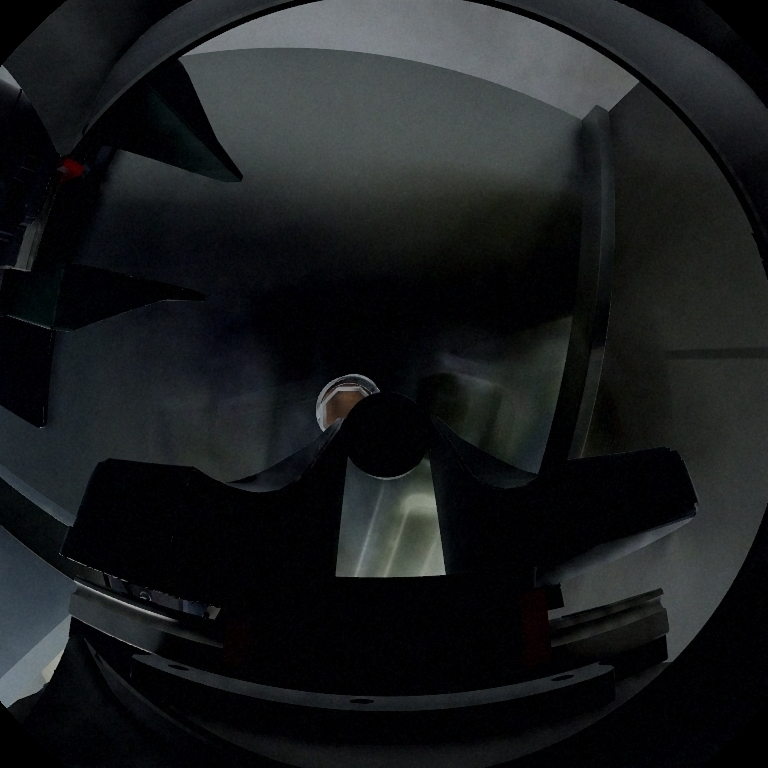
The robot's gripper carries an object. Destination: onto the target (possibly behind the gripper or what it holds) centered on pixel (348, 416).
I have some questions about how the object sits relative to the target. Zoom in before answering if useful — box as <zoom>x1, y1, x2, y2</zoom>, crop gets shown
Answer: <zoom>280, 320, 500, 540</zoom>
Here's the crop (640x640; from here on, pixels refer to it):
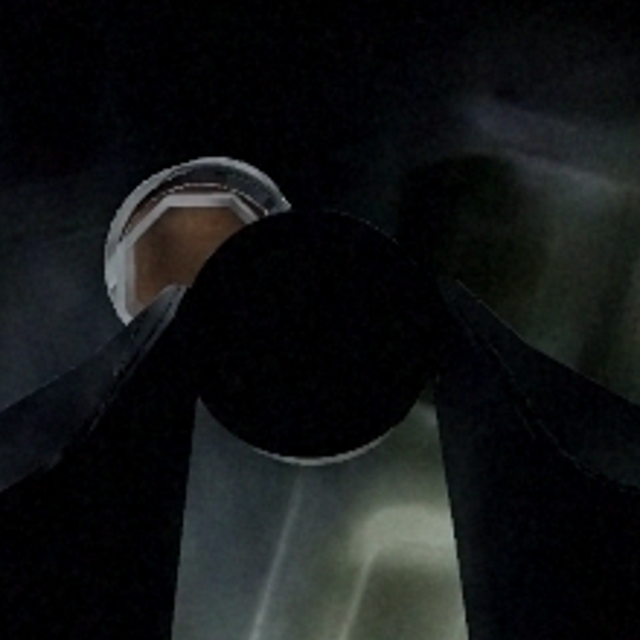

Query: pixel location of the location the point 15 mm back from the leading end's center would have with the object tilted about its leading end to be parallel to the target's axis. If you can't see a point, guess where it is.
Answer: (319, 370)

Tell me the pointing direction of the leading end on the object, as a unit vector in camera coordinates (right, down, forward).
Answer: [0.04, 0.31, 0.95]

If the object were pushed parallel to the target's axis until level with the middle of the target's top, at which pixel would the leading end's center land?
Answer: (304, 326)

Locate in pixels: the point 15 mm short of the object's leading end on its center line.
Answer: (309, 333)

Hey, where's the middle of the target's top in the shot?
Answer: (199, 280)

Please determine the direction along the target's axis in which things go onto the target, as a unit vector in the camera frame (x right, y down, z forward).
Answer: [-0.06, -0.05, 1.00]

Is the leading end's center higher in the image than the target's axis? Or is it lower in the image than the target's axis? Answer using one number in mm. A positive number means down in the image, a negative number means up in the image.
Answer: 8.5

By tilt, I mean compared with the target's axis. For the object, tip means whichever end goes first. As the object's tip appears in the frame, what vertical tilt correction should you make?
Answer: Tip tilted up

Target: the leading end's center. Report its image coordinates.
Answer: (312, 349)

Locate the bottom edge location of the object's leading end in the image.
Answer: (310, 464)

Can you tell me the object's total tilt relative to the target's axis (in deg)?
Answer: 21°
